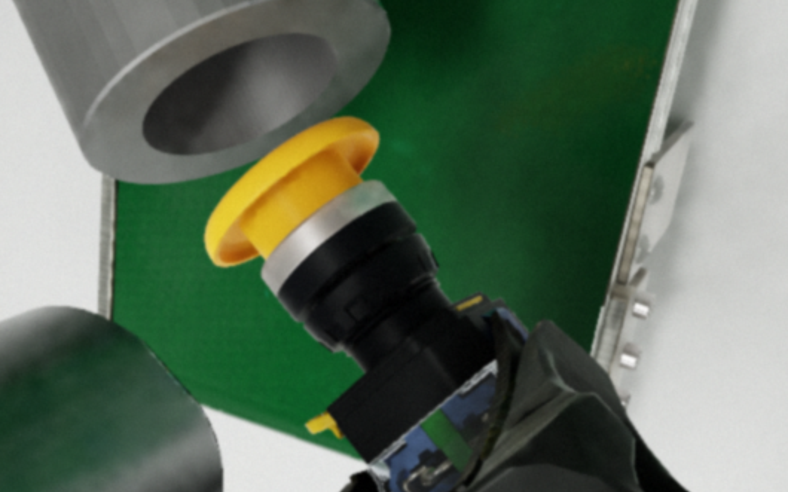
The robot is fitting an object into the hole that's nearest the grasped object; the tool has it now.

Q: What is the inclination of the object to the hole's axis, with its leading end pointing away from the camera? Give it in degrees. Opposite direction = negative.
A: -3
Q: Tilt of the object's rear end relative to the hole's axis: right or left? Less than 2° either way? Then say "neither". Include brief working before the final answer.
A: Leading end at (279, 176)
50 mm back along its center line: (449, 390)
If it were straight, that would be at (397, 421)
The difference has a component of 60.9 px right
At about 5.62 px/mm, that's 60.9 / 5.62 = 10.8 mm
Its rear end leans asin(10.8 / 50) = 12° that way, so its leading end points left
So: right
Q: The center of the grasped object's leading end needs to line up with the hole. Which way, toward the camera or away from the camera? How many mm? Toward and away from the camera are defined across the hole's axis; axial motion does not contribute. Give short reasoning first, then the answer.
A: Leading end at (279, 176), hole at (242, 97)
Gap along the axis ≈ 16.7 mm
Pushed straight in, it lands at (241, 98)
Its miss has a component of 0.3 px away from the camera
Scale that way ≈ 2.39 px/mm
Offset = 0.3 / 2.39 = 0.1 mm
So: toward, 0.1 mm
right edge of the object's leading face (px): (355, 118)
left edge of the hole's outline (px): (146, 142)
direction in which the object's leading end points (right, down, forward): [-0.62, -0.78, 0.07]
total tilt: 13°
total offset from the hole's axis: 0.2 mm
